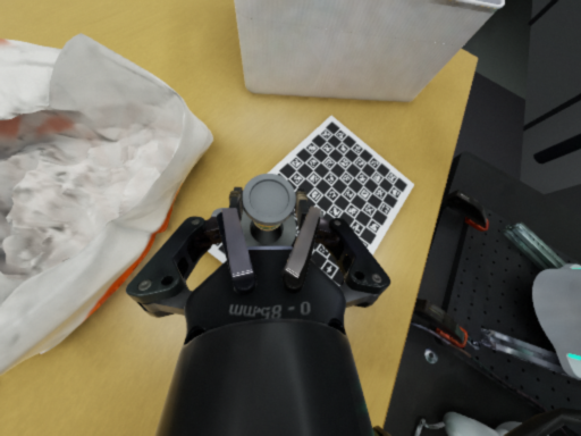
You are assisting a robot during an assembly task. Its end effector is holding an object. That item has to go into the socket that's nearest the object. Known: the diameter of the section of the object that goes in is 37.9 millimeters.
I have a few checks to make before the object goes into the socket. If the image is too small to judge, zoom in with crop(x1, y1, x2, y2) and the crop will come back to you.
crop(190, 140, 310, 260)
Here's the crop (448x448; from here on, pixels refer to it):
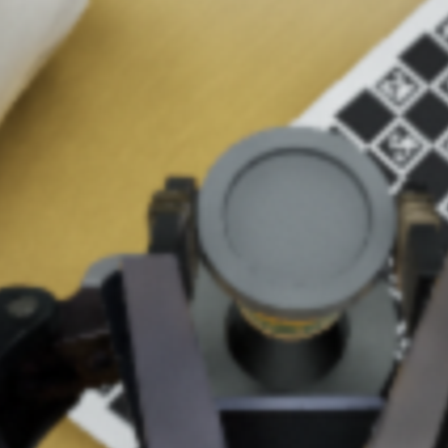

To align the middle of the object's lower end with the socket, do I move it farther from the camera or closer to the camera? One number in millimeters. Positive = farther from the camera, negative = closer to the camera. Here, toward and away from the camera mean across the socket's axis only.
-13

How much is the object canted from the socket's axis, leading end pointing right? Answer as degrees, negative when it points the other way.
1

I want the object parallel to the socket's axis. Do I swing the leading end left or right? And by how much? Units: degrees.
Left, 1°

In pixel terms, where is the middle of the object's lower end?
[291, 285]

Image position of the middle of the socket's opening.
[287, 327]

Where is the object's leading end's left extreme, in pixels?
[235, 276]

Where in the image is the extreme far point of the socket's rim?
[297, 269]

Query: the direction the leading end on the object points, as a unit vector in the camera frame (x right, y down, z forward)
[-0.14, 0.30, 0.94]

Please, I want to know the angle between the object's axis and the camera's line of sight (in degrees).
18°

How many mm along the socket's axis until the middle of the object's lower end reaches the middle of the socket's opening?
Unclear from nearly end-on: about 0 to 11 mm. A side view would settle it.

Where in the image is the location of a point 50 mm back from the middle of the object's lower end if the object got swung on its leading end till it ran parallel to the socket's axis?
[301, 224]

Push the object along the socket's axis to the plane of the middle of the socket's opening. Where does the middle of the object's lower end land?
[291, 287]
